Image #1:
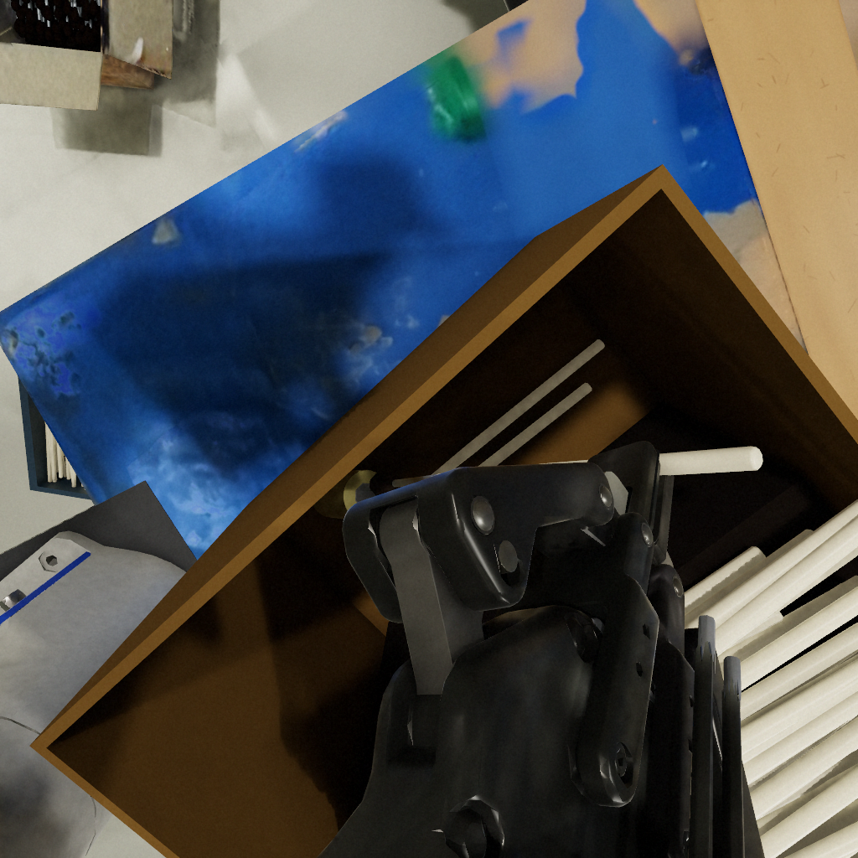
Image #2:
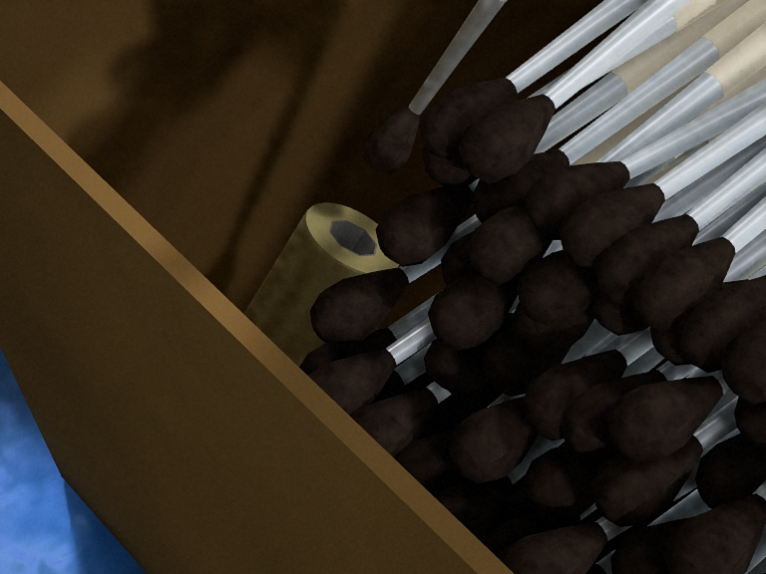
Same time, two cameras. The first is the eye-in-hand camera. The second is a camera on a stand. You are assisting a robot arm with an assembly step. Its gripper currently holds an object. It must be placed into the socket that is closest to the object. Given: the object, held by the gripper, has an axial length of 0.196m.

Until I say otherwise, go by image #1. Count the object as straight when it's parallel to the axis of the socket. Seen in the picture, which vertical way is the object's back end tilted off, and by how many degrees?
Up, 2°
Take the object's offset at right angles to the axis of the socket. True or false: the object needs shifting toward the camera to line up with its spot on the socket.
False
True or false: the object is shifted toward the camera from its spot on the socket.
True
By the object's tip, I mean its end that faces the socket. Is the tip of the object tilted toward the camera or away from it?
toward
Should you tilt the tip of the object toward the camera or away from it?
away
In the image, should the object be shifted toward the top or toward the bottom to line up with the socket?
Toward the bottom
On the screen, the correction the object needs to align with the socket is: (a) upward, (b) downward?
(b) downward
